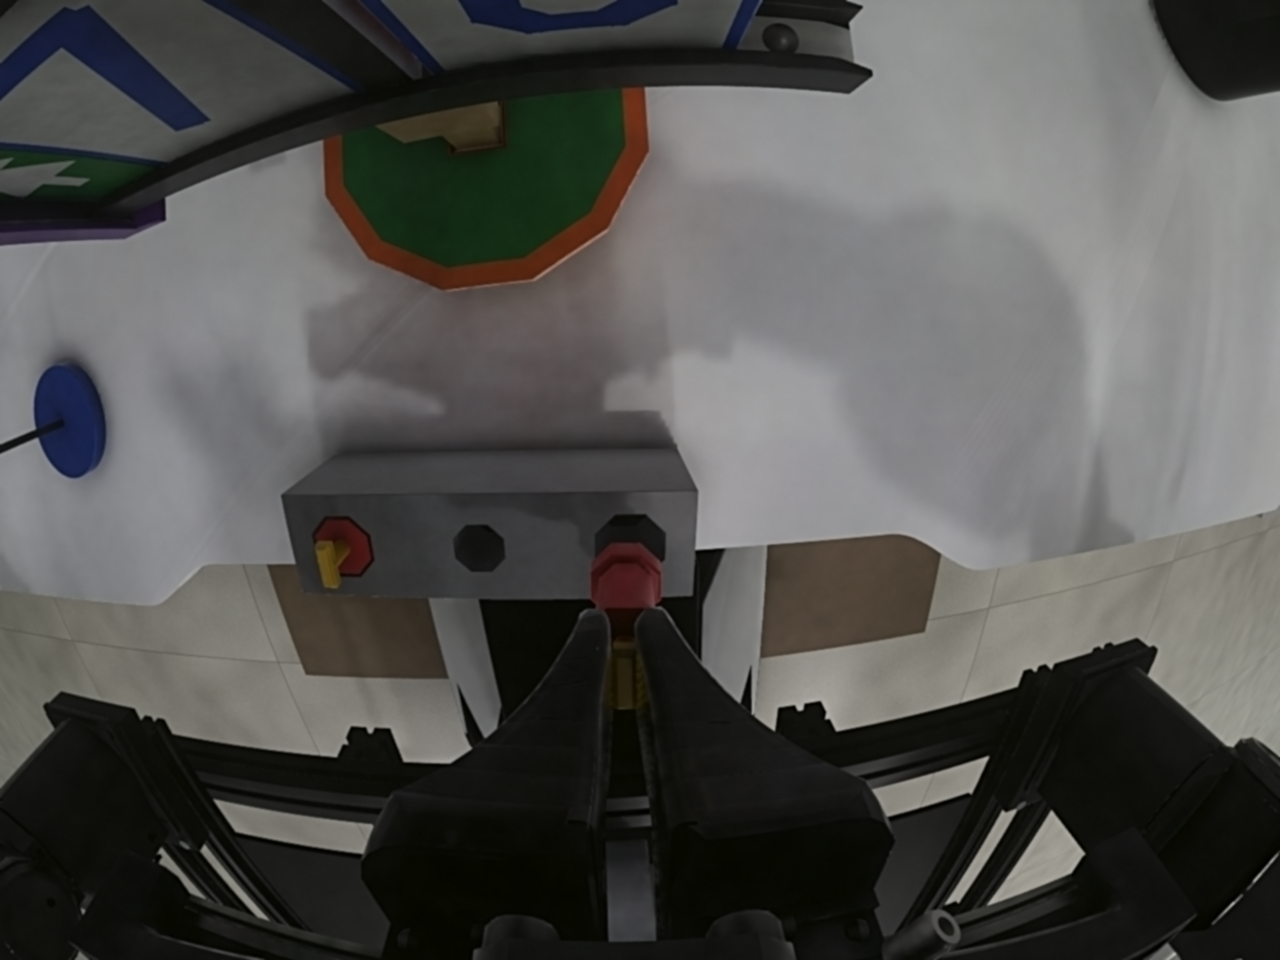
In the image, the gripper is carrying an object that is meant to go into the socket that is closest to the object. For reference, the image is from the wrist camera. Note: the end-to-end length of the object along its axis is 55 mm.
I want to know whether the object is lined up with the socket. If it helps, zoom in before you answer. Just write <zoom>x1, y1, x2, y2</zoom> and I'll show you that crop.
<zoom>450, 400, 800, 750</zoom>
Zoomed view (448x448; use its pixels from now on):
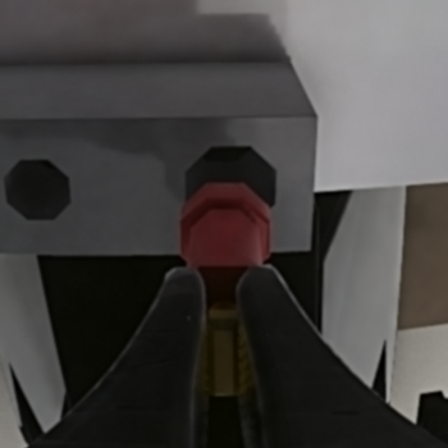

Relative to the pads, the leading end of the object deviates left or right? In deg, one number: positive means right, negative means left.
1

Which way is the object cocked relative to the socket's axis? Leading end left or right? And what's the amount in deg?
Right, 3 degrees

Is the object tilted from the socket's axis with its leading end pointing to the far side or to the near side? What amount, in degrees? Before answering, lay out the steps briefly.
If it were straight, the object would be seen about 29° from end-on
It's seen about 24° from end-on
Its back end leans 29 - 24 = 5° to the near side, so its leading end points to the far side
Final answer: Far side, 5 degrees

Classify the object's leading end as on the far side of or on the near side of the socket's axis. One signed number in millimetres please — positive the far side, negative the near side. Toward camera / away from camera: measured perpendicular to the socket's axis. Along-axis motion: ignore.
1.7

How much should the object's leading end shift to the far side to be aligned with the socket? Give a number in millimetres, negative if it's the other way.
-1.7

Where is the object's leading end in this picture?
(225, 221)

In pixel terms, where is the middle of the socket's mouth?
(230, 188)

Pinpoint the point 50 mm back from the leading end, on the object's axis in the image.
(223, 346)

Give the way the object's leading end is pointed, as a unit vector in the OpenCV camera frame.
[-0.02, -0.25, 0.97]

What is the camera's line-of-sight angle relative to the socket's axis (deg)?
26 degrees

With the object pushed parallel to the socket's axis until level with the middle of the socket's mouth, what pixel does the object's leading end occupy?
(222, 195)

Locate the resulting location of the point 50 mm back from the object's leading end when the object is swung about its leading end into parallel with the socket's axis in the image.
(242, 367)

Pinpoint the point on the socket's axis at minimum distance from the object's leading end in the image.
(234, 213)

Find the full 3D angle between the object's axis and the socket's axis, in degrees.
6 degrees
